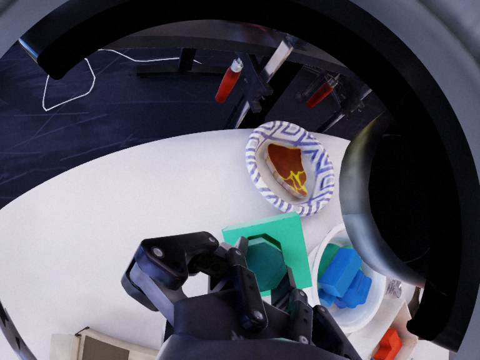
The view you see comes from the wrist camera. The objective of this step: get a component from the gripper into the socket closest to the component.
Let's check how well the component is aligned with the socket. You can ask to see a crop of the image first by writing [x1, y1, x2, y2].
[220, 200, 320, 300]
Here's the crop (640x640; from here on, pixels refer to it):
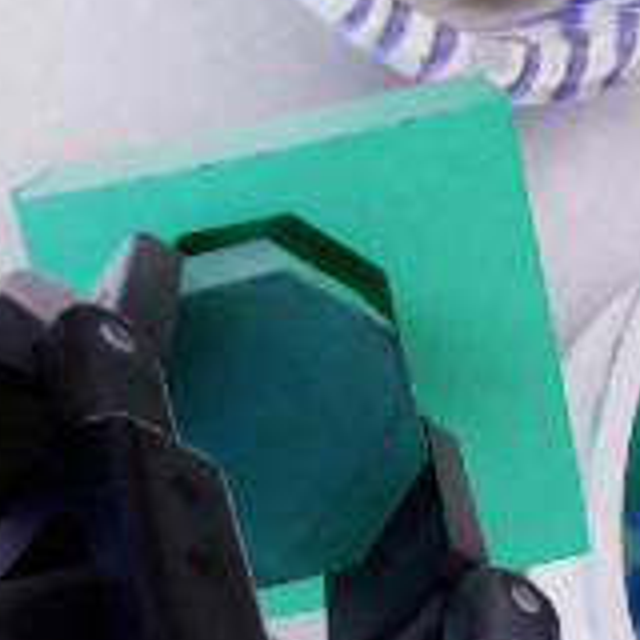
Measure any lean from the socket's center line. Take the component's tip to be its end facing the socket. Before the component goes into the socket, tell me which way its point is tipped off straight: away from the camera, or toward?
Away
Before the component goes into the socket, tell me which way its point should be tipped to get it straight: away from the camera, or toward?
Toward
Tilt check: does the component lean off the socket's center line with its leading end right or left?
left
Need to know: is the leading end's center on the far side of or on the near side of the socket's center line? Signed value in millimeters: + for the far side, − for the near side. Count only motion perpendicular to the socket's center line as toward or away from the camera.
2.7
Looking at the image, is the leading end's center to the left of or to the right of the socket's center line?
left
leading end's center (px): (240, 377)
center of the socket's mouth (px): (263, 351)
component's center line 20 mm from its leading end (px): (249, 405)
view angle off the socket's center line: 17.2°
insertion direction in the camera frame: [0.14, 0.04, 0.99]
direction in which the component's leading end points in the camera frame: [0.02, 0.16, 0.99]
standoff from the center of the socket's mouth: 6.1 mm
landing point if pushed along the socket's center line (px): (243, 365)
